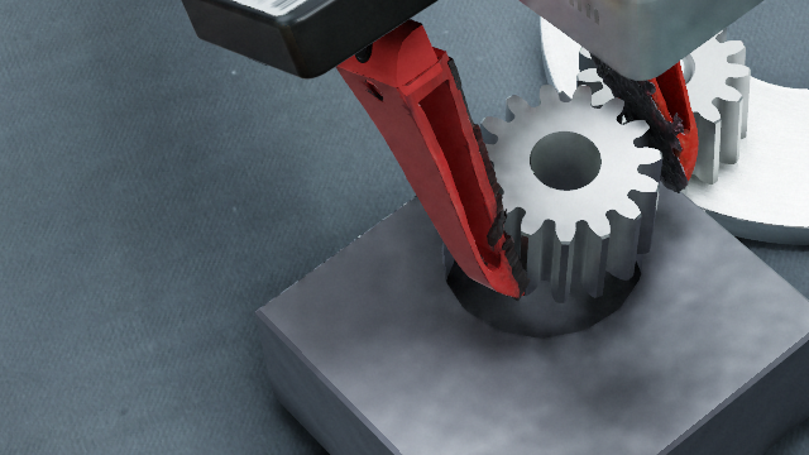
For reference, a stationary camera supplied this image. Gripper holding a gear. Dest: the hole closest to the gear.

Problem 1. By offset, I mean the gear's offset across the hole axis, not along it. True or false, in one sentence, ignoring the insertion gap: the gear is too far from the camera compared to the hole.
True, it is too far from the camera.
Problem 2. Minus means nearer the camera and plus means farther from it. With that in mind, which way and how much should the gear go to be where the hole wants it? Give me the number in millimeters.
-2 mm
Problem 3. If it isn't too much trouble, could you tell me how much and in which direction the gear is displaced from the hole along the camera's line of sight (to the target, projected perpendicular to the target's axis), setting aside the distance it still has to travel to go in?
2 mm away from the camera
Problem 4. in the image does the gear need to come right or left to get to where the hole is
left
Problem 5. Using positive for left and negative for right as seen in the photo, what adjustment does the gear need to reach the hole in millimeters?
+4 mm
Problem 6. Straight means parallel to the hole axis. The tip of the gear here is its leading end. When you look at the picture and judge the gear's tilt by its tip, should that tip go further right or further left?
The tip should go further right.
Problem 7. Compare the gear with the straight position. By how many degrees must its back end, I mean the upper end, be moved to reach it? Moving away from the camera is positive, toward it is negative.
+3°
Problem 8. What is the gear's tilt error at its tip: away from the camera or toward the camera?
The tip is off by 3° away from the camera.
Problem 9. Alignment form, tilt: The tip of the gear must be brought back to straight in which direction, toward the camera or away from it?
The tip must be brought back 3° toward the camera.
